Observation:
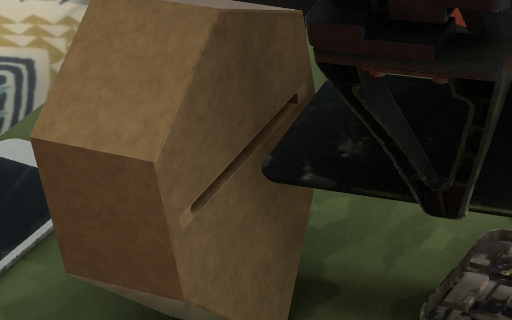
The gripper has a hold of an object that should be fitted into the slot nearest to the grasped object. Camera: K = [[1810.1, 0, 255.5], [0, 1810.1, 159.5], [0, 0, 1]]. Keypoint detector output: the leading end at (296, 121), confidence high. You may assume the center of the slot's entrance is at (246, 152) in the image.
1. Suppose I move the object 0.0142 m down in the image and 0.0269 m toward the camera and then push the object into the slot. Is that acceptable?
No. Swing the object's rear end 3° down in the image and 4° toward the camera, pivoting on its leading end. Then make that move, and guide it straight in.
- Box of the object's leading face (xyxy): [257, 74, 331, 170]
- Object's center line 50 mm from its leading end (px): (422, 138)
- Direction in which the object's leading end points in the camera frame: [-0.89, -0.13, 0.43]
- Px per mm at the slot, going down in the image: 2.8
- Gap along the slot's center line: 0.0028 m
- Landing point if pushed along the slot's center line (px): (289, 120)
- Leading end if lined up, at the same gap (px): (253, 153)
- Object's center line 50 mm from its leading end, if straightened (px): (418, 143)
